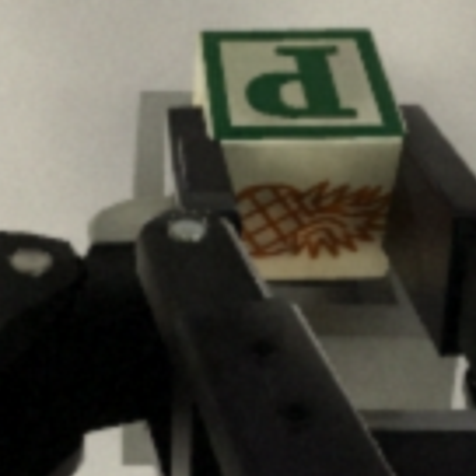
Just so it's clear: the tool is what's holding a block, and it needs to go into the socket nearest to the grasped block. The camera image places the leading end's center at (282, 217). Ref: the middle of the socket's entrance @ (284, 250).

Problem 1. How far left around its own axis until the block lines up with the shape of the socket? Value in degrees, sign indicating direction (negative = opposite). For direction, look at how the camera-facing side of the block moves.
3
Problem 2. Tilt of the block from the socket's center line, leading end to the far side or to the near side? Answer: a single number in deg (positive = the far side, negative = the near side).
15
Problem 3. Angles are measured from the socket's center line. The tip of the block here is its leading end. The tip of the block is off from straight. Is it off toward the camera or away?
away
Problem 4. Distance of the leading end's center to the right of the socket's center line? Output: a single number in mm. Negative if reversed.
-0.7
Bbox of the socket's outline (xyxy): [187, 203, 399, 306]
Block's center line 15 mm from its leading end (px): (289, 150)
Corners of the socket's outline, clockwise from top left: (187, 203), (364, 206), (399, 306), (190, 301)
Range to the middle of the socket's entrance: 19.4 cm
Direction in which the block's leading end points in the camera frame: [0.00, 0.81, 0.58]
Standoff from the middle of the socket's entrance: 7.2 mm
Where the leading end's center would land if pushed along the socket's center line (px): (280, 254)
